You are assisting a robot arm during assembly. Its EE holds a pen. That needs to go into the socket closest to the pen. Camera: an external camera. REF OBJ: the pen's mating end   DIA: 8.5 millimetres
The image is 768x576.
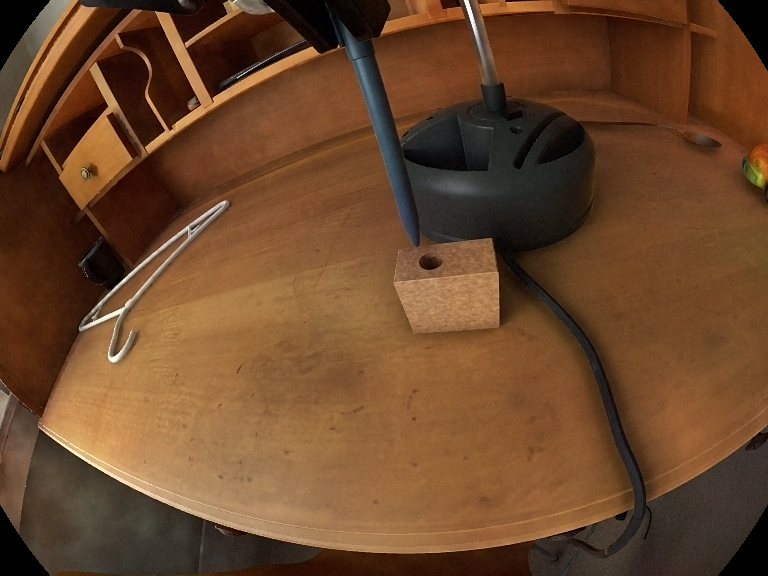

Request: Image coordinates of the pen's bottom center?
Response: (417, 246)
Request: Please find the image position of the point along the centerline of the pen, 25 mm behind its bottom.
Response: (406, 204)
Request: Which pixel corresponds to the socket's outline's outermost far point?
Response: (428, 252)
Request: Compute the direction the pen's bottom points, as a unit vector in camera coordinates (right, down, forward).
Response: [0.26, 0.67, 0.70]
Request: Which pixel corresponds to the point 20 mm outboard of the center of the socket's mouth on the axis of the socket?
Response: (422, 228)
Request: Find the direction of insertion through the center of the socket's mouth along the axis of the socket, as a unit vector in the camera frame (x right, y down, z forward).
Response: [0.30, 0.65, 0.70]
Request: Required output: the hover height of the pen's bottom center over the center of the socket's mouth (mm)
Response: 2.9
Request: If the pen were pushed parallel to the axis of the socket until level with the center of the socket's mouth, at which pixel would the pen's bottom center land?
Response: (418, 250)
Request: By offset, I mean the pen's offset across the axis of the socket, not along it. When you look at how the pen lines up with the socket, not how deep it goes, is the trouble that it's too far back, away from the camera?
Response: Yes
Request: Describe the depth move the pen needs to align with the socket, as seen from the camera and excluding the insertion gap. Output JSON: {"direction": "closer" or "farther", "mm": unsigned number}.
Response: {"direction": "closer", "mm": 10.0}
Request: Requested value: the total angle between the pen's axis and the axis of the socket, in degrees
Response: 2
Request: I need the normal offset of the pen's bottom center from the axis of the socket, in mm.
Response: 11.0
